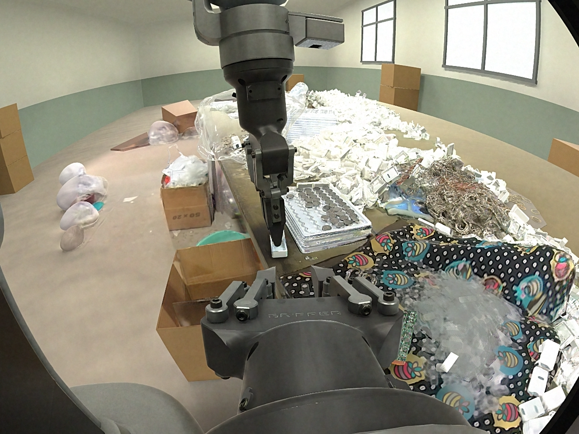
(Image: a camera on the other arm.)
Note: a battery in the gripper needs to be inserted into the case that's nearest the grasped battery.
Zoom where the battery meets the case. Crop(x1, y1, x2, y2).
crop(220, 190, 320, 290)
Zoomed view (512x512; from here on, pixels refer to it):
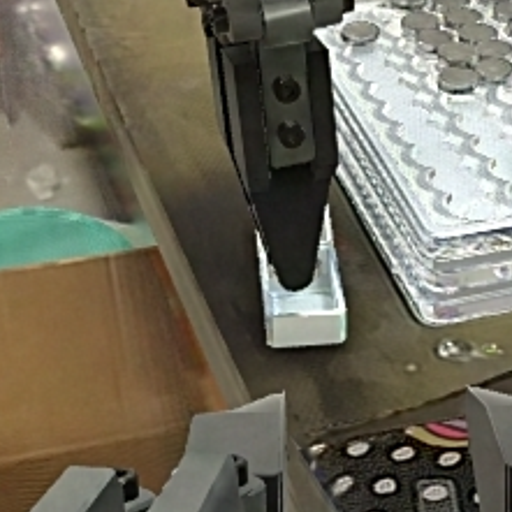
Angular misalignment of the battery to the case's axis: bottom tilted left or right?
right
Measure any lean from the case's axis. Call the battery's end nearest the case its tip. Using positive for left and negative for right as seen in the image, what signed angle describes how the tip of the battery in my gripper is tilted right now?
-6°
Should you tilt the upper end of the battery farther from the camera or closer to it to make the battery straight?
closer
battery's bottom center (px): [297, 276]
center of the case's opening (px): [301, 280]
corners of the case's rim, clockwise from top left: [265, 252], [329, 248], [340, 309], [271, 314]
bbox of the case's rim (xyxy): [265, 248, 340, 314]
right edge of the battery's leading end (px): [322, 273]
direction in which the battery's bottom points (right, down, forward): [0.11, 0.91, 0.39]
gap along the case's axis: 2.9 mm
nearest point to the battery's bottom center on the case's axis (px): [301, 270]
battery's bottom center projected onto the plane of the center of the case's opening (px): [298, 286]
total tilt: 9°
